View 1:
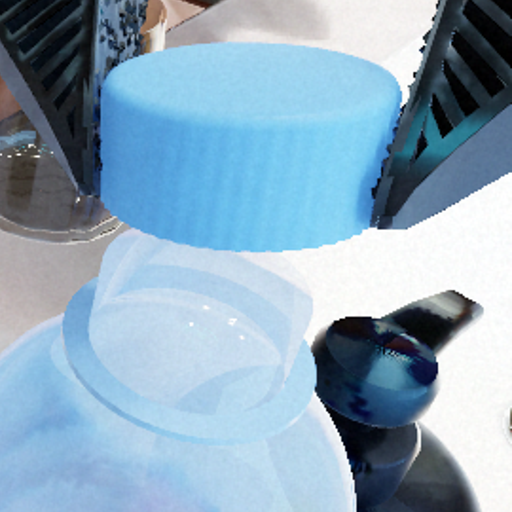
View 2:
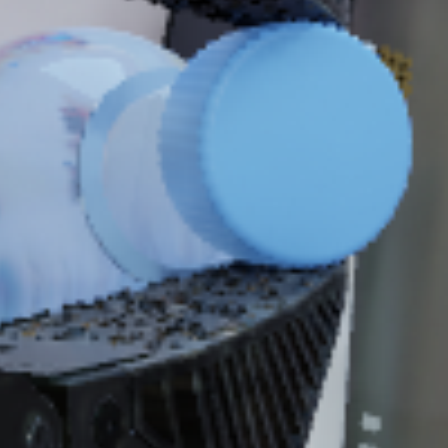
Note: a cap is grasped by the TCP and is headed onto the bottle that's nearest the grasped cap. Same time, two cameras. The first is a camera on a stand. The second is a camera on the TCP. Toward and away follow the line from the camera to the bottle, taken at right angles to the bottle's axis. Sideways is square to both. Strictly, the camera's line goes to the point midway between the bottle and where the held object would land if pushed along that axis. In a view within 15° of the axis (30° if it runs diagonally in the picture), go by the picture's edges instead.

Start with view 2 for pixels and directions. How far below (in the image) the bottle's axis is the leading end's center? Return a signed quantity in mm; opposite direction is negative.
-0.3
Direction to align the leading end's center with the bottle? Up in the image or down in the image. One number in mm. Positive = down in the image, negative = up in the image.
0.3
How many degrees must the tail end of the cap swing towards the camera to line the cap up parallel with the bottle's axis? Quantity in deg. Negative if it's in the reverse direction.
-11
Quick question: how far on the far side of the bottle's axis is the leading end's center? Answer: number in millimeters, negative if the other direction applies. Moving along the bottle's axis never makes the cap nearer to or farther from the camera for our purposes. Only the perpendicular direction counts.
-0.3
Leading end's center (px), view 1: (235, 193)
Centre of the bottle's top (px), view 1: (205, 281)
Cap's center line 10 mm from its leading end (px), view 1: (242, 109)
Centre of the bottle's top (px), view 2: (215, 165)
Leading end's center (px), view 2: (264, 145)
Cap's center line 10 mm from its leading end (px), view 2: (298, 144)
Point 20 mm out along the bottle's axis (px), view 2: (296, 135)
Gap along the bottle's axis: 12.9 mm
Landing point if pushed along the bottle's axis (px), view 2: (213, 163)
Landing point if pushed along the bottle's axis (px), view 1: (208, 280)
